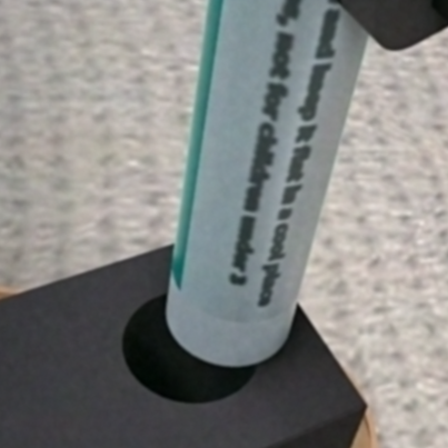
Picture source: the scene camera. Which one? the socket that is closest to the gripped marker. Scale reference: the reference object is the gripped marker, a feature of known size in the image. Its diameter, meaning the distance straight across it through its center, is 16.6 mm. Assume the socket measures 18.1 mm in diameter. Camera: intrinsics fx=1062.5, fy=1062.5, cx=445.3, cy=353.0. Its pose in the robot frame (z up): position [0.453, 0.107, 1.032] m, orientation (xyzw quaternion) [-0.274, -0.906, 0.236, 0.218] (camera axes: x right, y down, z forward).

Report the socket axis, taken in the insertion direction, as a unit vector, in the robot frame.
[0.00, 0.00, -1.00]

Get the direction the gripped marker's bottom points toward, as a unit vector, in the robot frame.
[0.04, 0.03, -1.00]

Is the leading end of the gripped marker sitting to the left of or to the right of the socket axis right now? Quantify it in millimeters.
Right, 4.1 mm

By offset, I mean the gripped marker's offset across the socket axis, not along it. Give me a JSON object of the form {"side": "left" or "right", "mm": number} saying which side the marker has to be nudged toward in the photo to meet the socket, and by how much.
{"side": "left", "mm": 4.1}

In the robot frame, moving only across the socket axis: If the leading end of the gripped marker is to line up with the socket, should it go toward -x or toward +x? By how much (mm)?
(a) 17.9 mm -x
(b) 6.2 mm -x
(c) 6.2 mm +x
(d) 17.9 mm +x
c

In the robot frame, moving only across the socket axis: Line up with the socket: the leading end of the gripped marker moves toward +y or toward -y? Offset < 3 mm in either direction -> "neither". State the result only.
neither

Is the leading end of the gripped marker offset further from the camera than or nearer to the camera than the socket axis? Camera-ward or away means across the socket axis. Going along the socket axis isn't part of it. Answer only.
Further

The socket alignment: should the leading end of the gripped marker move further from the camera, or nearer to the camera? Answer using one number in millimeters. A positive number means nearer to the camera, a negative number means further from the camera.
4.7

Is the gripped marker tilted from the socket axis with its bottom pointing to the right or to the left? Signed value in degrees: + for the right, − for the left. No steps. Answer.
-1

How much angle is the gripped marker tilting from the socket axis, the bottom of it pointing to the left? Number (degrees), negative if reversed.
1

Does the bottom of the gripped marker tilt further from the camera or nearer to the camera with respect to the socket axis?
Nearer

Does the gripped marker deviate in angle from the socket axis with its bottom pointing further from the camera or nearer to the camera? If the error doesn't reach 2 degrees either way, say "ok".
Nearer

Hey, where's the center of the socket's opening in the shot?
[192, 345]

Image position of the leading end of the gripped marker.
[228, 318]

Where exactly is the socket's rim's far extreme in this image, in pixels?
[201, 291]

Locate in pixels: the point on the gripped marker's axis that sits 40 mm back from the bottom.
[274, 92]

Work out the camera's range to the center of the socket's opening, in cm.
14.6 cm

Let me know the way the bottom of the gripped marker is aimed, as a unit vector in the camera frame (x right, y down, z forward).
[-0.28, 0.59, 0.76]

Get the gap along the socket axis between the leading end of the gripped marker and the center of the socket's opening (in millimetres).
0.8 mm

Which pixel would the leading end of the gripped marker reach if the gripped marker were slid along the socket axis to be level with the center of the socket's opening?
[228, 321]

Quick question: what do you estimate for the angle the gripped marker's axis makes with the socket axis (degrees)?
3 degrees
